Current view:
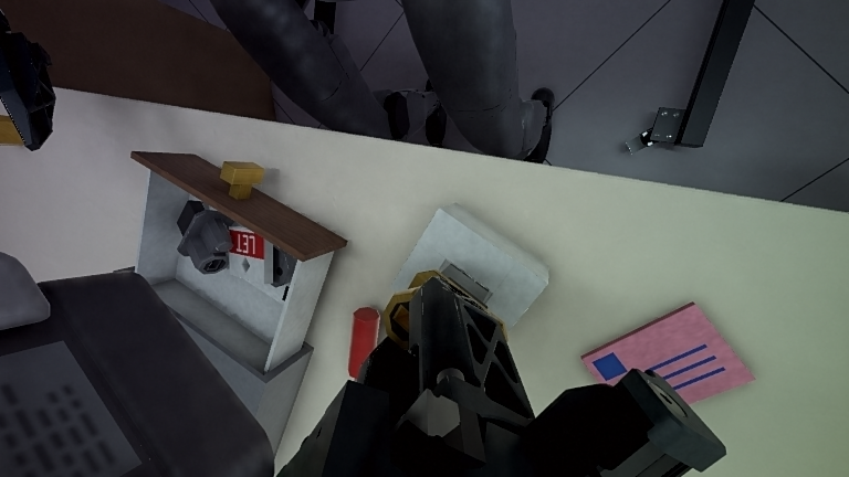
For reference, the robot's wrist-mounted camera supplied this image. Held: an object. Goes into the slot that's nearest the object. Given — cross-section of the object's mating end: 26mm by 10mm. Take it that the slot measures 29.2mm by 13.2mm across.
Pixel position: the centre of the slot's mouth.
[461, 285]

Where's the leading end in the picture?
[463, 298]

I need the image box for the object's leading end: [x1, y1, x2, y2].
[440, 276, 489, 322]

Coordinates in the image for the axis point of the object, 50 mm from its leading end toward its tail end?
[415, 317]

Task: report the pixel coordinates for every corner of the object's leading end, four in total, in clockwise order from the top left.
[449, 276], [489, 307], [479, 322], [440, 291]

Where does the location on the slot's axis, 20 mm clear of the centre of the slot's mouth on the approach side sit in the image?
[451, 298]

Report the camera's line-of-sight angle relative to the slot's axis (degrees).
23.2°

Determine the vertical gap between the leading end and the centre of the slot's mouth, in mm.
6 mm

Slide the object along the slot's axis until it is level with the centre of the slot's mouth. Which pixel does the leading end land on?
[466, 295]

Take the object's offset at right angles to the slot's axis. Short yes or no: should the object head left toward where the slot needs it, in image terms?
Yes

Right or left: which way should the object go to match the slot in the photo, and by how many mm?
Left, 3 mm

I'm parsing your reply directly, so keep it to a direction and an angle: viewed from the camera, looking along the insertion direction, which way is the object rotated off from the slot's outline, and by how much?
counterclockwise 3.1°

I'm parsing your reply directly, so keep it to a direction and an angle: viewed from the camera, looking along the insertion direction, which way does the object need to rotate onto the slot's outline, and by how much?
clockwise 3.1°

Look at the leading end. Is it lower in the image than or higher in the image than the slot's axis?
lower

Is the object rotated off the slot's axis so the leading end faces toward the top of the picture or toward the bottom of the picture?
down

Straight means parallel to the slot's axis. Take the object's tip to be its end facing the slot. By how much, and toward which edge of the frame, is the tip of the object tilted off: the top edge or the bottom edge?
10.4° toward the bottom edge

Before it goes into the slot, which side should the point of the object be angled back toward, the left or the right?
It should be angled back toward the left.

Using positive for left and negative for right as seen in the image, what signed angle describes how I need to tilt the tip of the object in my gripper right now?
8.4°

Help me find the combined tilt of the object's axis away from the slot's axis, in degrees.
13.5°
